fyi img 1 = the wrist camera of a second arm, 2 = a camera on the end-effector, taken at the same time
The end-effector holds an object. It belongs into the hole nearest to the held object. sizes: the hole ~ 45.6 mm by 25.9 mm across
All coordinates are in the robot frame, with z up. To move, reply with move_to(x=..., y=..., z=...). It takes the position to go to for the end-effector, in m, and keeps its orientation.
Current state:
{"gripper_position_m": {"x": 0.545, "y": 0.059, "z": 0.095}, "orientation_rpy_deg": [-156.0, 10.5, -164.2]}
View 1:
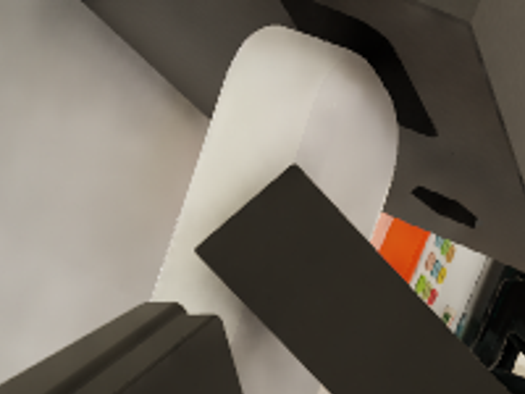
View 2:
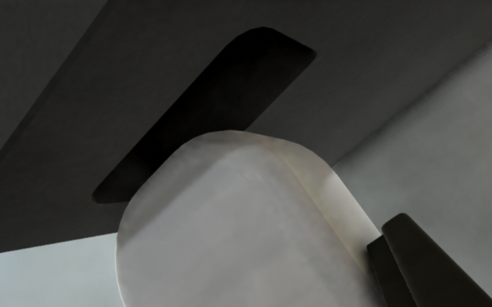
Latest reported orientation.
[-156.0, 10.5, -164.2]
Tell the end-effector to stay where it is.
move_to(x=0.545, y=0.059, z=0.095)
